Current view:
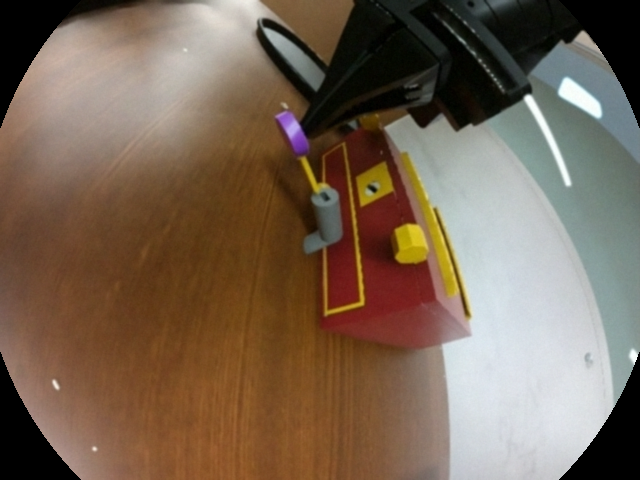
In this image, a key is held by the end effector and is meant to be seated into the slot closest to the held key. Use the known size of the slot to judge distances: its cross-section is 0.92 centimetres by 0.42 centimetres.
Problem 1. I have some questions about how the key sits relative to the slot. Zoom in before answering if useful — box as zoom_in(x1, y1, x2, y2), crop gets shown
zoom_in(260, 120, 360, 220)
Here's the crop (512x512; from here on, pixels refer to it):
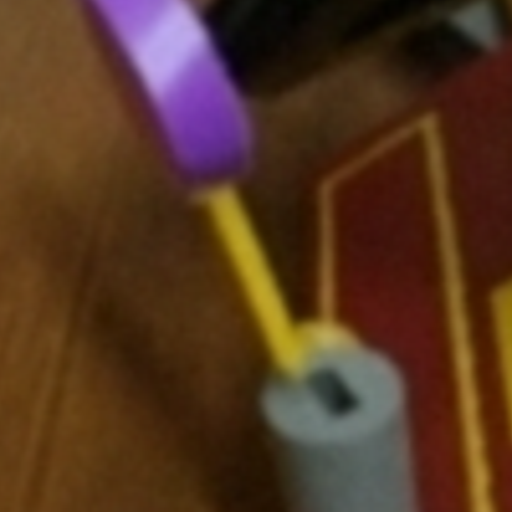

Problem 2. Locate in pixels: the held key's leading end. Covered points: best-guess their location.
(291, 369)

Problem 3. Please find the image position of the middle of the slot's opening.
(331, 391)

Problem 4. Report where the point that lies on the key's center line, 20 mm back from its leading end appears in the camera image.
(231, 233)

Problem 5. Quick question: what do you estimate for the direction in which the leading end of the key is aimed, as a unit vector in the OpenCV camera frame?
[0.33, 0.67, 0.66]

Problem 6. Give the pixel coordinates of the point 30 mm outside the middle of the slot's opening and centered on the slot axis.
(295, 188)

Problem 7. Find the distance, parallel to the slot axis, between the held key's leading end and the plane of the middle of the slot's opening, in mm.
1.9 mm

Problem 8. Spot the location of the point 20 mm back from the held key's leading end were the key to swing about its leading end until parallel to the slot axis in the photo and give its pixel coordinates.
(264, 239)

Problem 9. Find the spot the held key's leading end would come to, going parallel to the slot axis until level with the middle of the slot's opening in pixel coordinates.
(293, 380)

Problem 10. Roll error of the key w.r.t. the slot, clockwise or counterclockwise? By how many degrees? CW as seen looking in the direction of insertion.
Can't tell exactly from this view: probably between 26° clockwise and 1° counterclockwise. A closer look or another angle would help.

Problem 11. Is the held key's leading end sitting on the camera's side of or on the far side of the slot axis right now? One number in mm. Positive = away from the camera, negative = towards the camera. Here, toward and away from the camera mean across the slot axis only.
3.2

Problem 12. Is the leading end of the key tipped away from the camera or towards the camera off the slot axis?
Towards

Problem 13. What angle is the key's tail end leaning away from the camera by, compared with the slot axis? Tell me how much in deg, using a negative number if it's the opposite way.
10

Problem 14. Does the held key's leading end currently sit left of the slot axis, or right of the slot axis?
Left

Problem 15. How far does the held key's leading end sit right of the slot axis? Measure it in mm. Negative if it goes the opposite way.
-4.4

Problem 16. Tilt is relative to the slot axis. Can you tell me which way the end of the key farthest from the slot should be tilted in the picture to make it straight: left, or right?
Right

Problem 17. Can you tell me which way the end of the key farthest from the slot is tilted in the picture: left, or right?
Left
